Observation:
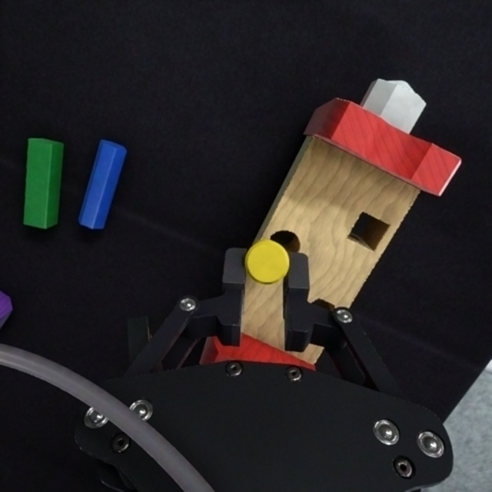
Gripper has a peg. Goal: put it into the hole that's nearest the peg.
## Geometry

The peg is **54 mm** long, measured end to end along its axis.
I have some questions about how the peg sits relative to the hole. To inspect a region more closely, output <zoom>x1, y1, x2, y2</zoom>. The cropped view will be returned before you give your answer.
<zoom>200, 200, 340, 340</zoom>
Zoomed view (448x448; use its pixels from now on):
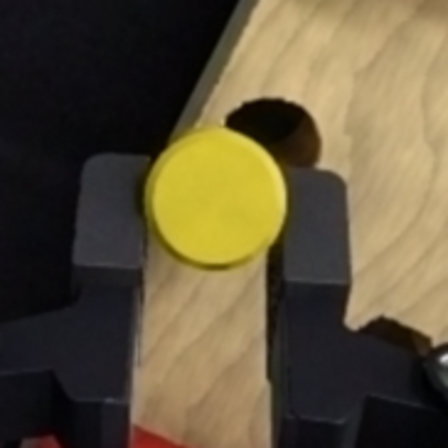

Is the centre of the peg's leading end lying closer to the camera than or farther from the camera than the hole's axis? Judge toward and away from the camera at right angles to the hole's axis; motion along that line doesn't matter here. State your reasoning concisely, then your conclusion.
Leading end at (208, 176), hole at (268, 147)
Gap along the axis ≈ 7.8 mm
Pushed straight in, it lands at (208, 162)
Its miss has a component of 11.1 px farther from the camera
Scale that way ≈ 6.05 px/mm
Offset = 11.1 / 6.05 = 1.8 mm
Final answer: farther

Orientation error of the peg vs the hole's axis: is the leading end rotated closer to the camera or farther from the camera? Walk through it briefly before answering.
Leading end at (208, 176)
50 mm back along its center line: (214, 199)
If it were straight, that would be at (205, 306)
The difference has a component of 101.3 px closer to the camera
At about 8.26 px/mm, that's 101.3 / 8.26 = 12.3 mm
Its tail end leans asin(12.3 / 50) = 14° that way, so its leading end points farther from the camera
Final answer: farther

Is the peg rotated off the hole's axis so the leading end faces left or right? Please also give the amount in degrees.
2° left

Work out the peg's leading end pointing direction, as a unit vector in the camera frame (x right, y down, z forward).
[0.03, -0.03, 1.00]
